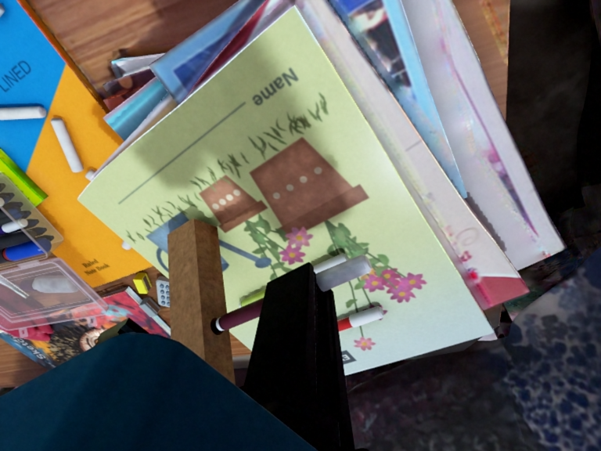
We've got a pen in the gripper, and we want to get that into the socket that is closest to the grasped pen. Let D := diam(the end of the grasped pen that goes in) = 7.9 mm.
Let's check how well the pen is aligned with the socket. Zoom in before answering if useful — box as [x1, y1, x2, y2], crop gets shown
[190, 280, 290, 380]
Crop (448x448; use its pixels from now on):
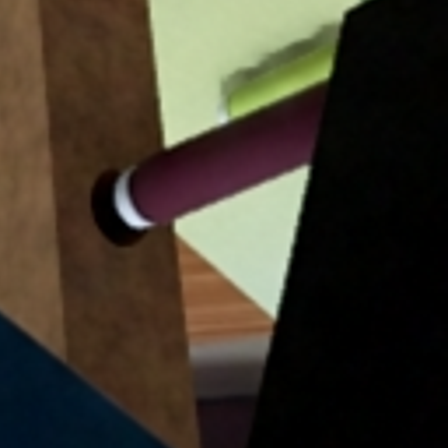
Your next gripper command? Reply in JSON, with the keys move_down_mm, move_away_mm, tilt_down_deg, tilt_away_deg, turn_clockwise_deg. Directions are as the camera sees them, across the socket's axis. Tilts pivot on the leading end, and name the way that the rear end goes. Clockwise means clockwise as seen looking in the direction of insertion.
{"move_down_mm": 0.2, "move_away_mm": 1.7, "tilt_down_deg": 0, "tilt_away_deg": -4, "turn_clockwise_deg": 0}
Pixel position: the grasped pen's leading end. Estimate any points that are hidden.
[125, 202]
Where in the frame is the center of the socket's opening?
[121, 206]
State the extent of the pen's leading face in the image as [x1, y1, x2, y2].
[106, 175, 145, 230]
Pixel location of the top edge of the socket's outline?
[107, 168]
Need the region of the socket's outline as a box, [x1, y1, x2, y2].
[90, 167, 150, 247]
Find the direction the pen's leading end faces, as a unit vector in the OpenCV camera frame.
[-0.84, 0.42, 0.35]
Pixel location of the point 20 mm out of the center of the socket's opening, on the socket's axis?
[246, 153]
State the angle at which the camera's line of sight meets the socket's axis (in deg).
46 degrees
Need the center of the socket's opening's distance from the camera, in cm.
18.7 cm
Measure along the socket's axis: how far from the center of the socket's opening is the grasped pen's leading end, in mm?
2.5 mm
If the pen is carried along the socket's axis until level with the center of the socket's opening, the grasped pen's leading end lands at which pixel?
[110, 209]
